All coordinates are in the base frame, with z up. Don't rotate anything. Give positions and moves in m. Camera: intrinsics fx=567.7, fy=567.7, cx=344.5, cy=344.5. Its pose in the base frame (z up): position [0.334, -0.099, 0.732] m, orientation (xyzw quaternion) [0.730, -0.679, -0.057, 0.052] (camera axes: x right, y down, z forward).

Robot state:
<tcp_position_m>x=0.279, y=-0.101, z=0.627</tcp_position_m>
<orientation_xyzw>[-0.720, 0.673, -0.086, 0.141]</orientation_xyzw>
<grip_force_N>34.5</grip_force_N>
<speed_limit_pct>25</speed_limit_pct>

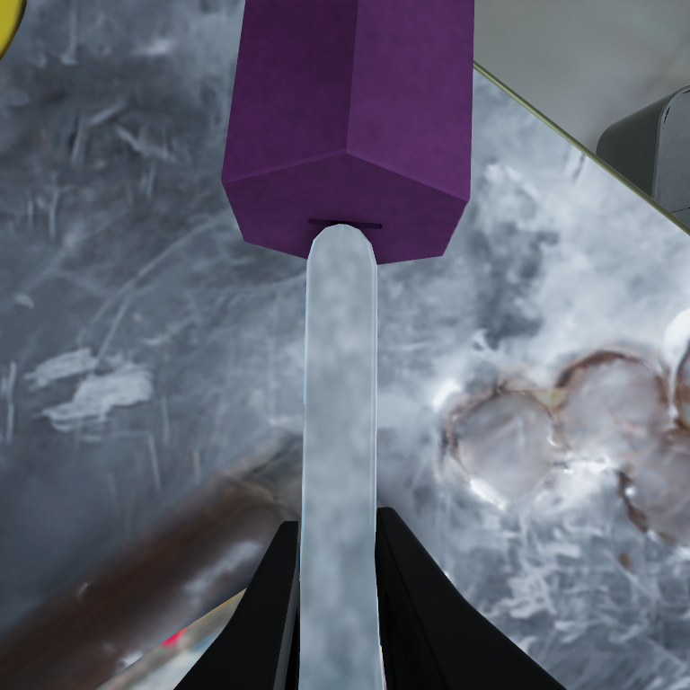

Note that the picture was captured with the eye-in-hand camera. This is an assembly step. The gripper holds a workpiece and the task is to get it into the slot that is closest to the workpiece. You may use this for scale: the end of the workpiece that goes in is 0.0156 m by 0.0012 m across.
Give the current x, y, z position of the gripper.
x=0.279, y=-0.101, z=0.627
